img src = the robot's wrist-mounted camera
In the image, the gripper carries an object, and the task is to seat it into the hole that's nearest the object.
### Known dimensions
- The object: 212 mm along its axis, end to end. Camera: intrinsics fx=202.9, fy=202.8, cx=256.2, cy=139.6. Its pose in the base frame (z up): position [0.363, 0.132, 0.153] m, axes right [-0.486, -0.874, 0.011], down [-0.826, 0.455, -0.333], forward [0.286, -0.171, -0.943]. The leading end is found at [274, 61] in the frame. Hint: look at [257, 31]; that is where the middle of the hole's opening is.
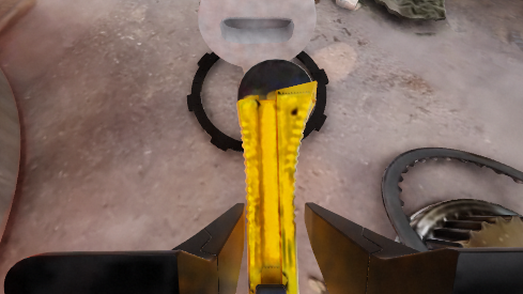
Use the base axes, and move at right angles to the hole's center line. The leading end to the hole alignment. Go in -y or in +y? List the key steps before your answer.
Move right ≈ -10.0 mm, along [-0.49, -0.87, 0.06]
Move away from the camera ≈ -2.0 mm, along [-0.03, -0.06, -1.00]
y: -10.0 × -0.87 + -2.0 × -0.06 = 8.8 mm
So: +y
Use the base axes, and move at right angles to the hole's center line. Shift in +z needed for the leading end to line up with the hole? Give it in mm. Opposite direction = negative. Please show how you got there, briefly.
Move right ≈ -10.0 mm, along [-0.49, -0.87, 0.06]
Move away from the camera ≈ -2.0 mm, along [-0.03, -0.06, -1.00]
z: -10.0 × 0.06 + -2.0 × -1.0 = 1.4 mm
So: 1.4
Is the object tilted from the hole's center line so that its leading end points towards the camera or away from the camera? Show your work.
Leading end at [274, 61]
50 mm back along its center line: [277, 148]
If it were straight, that would be at [277, 144]
The difference has a component of 5.4 px away from the camera
At about 0.59 px/mm, that's 5.4 / 0.59 = 9.2 mm
Its tail end leans asin(9.2 / 50) = 11° that way, so its leading end points towards the camera
So: towards
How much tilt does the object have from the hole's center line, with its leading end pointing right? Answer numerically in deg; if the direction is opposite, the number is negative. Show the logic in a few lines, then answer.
Leading end at [274, 61]
50 mm back along its center line: [277, 148]
If it were straight, that would be at [277, 144]
The difference has a component of 0.4 px right
At about 1.97 px/mm, that's 0.4 / 1.97 = 0.2 mm
Its tail end leans asin(0.2 / 50) = 0° that way
So: 0
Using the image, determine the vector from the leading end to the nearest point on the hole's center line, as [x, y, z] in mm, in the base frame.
[5.0, 8.9, 1.3]
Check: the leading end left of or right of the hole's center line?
right
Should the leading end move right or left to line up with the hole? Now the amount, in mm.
left, 10.0 mm
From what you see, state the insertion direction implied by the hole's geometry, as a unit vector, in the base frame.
[0.87, -0.49, 0.00]
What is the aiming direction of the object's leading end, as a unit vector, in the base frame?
[0.87, -0.47, 0.18]
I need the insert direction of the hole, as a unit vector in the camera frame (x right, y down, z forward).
[0.00, -0.94, 0.33]
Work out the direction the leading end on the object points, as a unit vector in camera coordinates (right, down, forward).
[-0.01, -0.99, 0.16]
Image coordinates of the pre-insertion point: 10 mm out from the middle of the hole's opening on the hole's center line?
[256, 44]
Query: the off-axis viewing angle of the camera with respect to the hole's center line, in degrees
42 deg
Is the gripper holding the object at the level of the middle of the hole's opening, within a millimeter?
no
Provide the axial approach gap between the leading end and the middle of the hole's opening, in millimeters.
20.8 mm
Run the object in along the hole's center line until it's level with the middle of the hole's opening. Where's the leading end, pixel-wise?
[273, 33]
